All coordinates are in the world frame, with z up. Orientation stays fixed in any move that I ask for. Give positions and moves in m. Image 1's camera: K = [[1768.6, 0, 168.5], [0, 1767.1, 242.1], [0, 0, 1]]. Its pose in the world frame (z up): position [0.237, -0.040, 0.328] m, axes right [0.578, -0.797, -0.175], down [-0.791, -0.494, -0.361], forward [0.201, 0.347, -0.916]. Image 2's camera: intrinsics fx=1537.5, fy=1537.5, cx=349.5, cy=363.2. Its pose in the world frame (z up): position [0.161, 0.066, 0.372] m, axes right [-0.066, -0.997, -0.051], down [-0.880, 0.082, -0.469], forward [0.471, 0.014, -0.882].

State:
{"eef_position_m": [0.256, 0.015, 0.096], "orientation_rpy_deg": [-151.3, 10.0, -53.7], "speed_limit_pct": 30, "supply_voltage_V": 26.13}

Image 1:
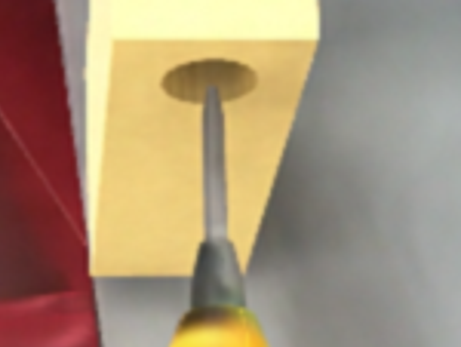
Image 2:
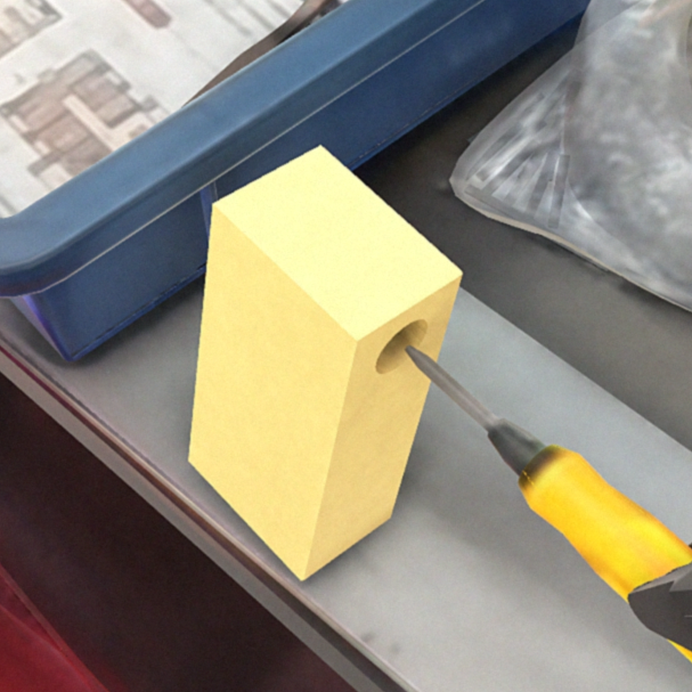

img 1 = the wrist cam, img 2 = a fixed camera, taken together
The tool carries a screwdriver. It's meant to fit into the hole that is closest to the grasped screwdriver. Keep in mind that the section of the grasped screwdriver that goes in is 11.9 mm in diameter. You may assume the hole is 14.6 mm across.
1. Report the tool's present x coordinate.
0.256 m
